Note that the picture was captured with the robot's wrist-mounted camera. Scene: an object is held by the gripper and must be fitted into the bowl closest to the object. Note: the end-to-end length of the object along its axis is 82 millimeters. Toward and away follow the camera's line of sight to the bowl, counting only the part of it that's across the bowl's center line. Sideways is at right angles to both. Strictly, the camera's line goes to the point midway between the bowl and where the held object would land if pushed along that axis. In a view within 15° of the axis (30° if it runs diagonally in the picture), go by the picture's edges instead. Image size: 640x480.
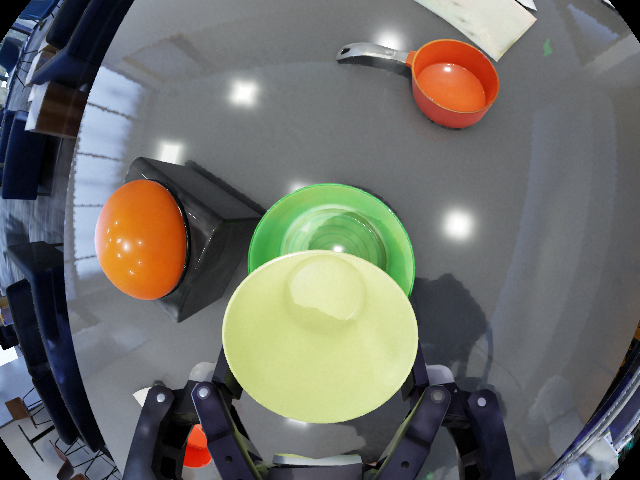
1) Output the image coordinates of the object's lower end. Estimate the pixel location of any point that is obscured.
[324, 294]
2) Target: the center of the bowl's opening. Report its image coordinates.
[328, 270]
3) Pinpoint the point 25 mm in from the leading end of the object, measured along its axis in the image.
[323, 305]
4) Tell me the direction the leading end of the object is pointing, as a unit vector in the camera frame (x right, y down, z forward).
[0.04, -0.06, 1.00]
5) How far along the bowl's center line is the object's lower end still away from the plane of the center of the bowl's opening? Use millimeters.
Unclear from nearly end-on: about 0 to 8 mm. A side view would help.
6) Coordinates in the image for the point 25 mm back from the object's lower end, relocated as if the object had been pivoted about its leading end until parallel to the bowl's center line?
[318, 306]
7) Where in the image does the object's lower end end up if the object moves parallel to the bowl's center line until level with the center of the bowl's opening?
[325, 292]
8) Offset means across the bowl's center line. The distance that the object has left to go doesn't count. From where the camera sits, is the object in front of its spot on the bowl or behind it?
behind
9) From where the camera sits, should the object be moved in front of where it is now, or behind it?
in front
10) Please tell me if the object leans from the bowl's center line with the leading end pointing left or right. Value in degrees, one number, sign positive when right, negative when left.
-5
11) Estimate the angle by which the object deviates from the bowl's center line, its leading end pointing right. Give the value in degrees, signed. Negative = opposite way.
-5
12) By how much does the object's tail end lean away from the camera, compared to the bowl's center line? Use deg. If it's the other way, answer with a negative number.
-5
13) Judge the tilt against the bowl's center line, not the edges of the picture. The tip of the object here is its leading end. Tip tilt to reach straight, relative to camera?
5° toward the camera.
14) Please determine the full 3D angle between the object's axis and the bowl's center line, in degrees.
7
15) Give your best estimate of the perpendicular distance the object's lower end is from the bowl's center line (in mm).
16
